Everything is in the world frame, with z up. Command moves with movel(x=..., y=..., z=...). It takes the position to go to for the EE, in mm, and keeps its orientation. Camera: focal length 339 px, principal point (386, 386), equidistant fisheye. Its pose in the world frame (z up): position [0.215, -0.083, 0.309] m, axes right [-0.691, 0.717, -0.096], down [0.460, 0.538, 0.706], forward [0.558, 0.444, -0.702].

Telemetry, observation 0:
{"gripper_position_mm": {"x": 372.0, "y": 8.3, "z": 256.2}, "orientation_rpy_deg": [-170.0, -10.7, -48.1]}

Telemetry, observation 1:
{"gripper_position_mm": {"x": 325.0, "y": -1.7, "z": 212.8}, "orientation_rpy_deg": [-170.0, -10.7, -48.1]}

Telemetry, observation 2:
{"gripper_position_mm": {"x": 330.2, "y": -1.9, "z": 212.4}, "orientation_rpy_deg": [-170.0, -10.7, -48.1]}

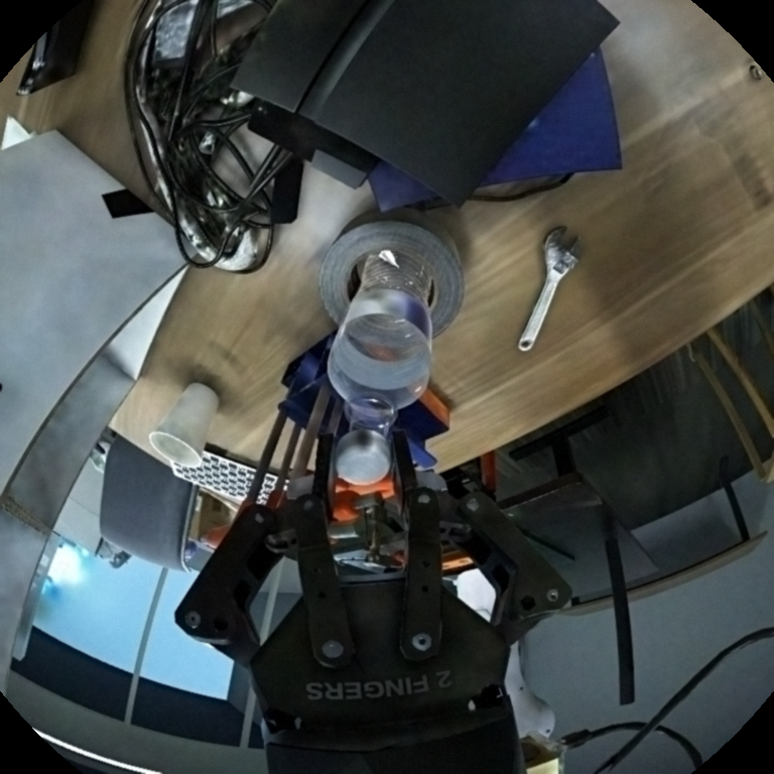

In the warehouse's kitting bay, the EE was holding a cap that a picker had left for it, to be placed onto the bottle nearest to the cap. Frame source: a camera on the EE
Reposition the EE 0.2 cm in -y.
movel(x=330.2, y=-3.9, z=212.4)
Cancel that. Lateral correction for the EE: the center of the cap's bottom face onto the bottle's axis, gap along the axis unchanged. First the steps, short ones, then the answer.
Now at {"x": 330.2, "y": -1.9, "z": 212.4}
Move by {"x": 2.0, "y": 2.9, "z": 0.0}
x: 330.2 + 2.0 = 332.2
y: -1.9 + 2.9 = 1.0
z: 212.4 + 0.0 = 212.4
Answer: movel(x=332.2, y=1.0, z=212.4)
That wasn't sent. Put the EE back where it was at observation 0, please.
movel(x=372.0, y=8.3, z=256.2)
